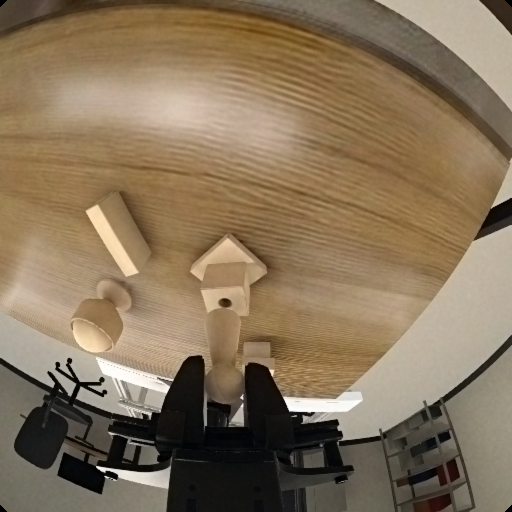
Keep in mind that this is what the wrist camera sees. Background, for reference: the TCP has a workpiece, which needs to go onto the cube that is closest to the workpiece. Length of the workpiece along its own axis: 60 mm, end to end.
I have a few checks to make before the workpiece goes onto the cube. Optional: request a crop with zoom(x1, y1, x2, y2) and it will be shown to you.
zoom(120, 270, 310, 460)
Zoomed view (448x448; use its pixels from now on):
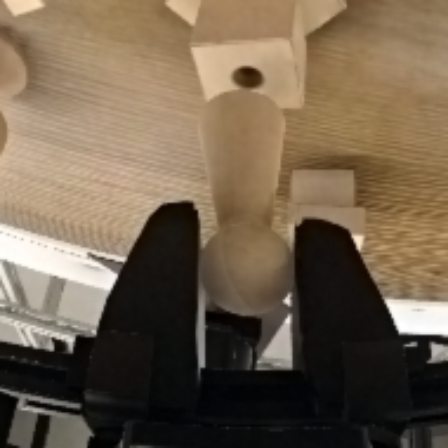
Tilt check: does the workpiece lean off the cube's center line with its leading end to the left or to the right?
Left
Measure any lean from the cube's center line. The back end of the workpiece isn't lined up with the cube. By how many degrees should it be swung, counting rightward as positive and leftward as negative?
-6°
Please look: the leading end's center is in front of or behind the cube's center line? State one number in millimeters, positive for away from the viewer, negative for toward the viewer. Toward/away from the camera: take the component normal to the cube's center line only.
0
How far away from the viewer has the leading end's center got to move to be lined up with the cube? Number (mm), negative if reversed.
0
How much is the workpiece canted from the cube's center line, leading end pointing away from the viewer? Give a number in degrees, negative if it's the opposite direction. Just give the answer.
11
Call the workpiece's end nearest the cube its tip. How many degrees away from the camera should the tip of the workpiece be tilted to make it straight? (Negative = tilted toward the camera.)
-11°
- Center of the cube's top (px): (247, 78)
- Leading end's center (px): (241, 124)
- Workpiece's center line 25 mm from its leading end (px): (243, 187)
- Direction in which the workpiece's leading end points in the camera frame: [-0.13, -0.40, 0.91]
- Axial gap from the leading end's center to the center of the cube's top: 19 mm
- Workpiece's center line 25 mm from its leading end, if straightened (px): (231, 198)
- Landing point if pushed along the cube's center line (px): (247, 77)
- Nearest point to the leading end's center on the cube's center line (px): (241, 124)
